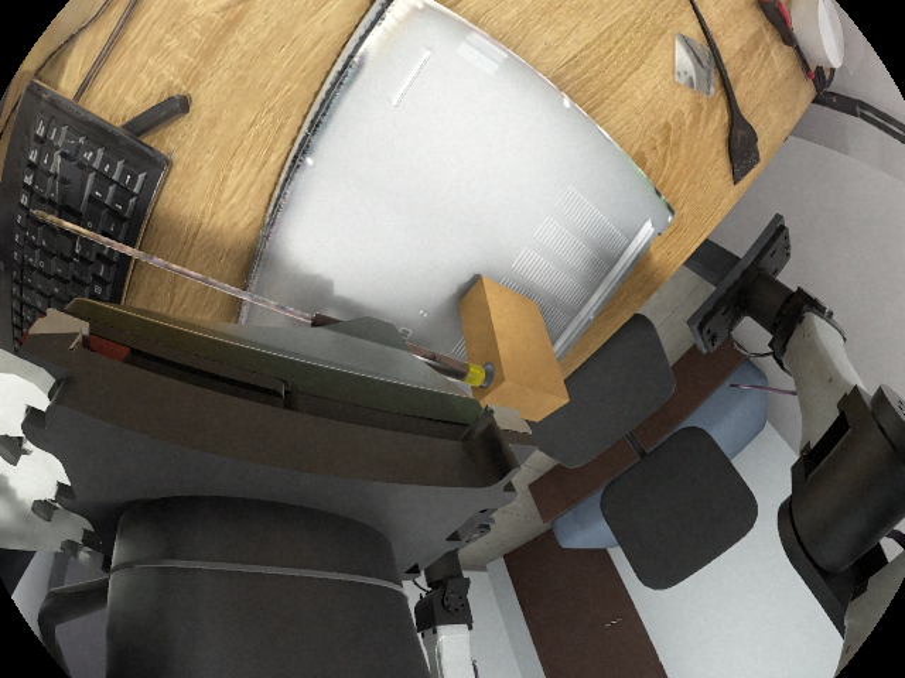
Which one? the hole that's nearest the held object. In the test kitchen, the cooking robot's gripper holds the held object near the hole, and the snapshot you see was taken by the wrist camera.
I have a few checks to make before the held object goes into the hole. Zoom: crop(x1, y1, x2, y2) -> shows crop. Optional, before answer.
crop(380, 300, 530, 450)
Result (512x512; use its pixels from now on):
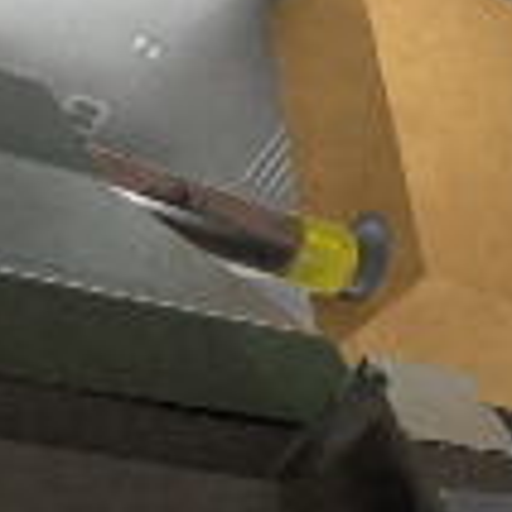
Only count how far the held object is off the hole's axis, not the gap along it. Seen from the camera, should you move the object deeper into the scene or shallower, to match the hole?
Deeper
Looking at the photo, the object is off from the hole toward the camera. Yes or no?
Yes
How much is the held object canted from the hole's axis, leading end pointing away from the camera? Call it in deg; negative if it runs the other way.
1
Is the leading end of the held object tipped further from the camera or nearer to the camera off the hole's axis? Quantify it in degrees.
1° further
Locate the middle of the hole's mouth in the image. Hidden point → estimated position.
(361, 257)
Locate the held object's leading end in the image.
(341, 263)
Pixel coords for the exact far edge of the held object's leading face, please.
(324, 258)
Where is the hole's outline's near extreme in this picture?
(382, 264)
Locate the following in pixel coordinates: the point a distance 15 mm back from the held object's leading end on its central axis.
(258, 236)
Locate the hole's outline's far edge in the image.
(341, 251)
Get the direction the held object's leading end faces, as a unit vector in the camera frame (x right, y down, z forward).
[0.82, 0.31, 0.47]
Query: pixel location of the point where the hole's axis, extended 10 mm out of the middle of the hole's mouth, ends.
(308, 240)
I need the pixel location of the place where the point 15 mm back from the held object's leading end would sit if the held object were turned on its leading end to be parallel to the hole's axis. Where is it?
(257, 237)
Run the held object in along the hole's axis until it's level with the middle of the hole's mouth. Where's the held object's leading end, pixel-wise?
(369, 272)
